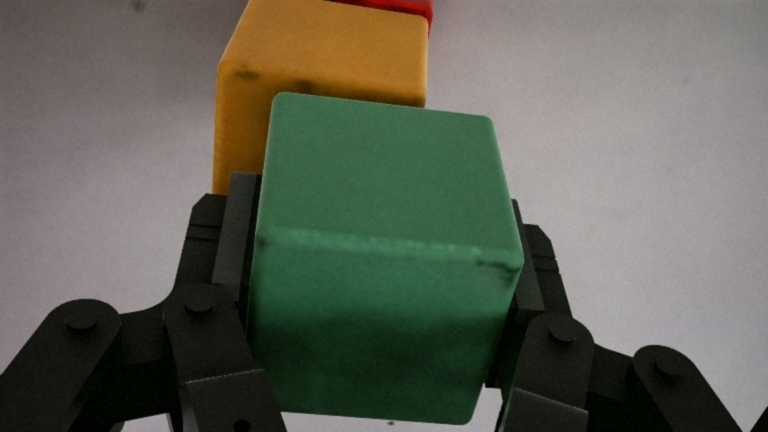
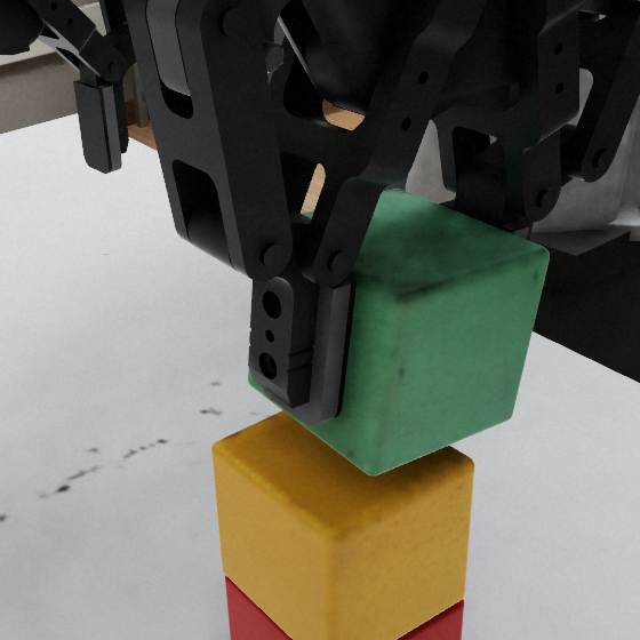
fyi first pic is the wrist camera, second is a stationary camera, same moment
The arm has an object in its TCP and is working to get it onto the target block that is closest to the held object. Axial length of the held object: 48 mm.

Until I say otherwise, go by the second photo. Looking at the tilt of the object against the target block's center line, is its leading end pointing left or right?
Left
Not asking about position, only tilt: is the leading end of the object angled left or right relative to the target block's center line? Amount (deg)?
Left, 6.2°
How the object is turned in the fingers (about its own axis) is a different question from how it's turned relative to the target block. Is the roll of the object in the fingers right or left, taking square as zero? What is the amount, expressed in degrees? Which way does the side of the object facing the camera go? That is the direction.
Left, 0.6°
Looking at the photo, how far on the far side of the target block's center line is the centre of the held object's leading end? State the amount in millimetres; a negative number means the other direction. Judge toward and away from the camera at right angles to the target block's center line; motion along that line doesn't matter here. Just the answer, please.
11
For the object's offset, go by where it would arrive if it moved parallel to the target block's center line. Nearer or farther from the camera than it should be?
farther
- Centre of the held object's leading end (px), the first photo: [369, 188]
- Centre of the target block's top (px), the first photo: [311, 169]
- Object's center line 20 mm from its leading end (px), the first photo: [371, 245]
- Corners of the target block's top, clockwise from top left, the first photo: [216, 64], [425, 97], [394, 261], [209, 234]
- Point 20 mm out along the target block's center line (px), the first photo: [300, 218]
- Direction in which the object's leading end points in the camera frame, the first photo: [-0.03, -0.62, 0.78]
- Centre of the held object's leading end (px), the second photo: [373, 403]
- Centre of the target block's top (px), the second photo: [337, 449]
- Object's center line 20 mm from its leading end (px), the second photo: [383, 336]
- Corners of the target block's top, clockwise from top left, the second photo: [208, 441], [342, 379], [478, 458], [330, 537]
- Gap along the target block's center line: 7 mm
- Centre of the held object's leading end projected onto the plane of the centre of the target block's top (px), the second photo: [373, 425]
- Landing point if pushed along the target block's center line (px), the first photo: [371, 172]
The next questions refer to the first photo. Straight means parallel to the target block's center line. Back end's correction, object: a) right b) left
b
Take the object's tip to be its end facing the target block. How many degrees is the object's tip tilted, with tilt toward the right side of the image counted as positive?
-5.4°
